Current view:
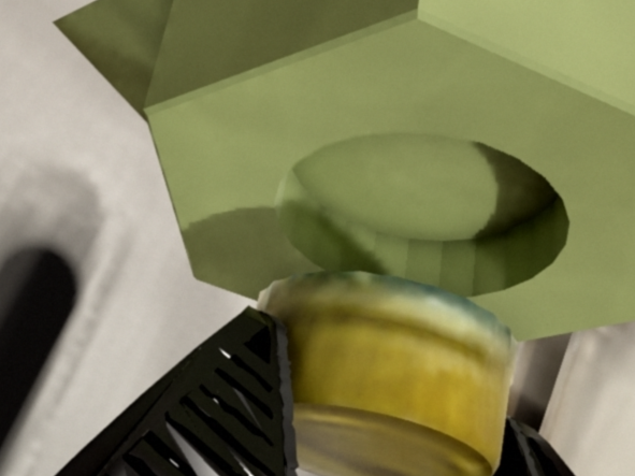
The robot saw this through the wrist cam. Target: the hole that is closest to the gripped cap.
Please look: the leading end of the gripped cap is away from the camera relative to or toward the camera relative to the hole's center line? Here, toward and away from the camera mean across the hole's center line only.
away

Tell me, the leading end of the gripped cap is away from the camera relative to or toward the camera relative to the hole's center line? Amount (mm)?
away, 3.9 mm

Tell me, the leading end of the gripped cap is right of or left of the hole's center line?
left

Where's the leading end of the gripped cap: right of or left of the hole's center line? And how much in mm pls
left, 2.4 mm

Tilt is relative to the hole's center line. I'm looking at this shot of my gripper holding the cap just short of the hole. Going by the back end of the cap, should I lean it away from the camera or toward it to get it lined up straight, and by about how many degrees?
Toward the camera, 7°

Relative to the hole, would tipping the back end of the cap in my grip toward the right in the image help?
Yes

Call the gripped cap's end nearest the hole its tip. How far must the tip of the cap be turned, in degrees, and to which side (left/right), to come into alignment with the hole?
4 degrees, left

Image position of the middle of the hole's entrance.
(419, 222)

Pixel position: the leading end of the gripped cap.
(385, 330)

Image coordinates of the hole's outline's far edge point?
(409, 297)

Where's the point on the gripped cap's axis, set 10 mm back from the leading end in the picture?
(368, 418)

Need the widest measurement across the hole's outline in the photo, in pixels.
296 px

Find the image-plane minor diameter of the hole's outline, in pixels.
165 px

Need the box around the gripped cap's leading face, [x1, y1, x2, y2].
[255, 270, 518, 381]

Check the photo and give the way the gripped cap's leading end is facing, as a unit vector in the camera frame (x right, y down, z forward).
[0.20, -0.87, 0.45]

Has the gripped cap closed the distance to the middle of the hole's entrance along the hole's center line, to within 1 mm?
no

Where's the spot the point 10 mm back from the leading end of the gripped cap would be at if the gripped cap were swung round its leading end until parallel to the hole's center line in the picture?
(375, 415)

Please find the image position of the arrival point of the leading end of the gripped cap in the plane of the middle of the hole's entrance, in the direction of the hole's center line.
(395, 239)

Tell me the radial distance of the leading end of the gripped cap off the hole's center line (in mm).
4.6 mm
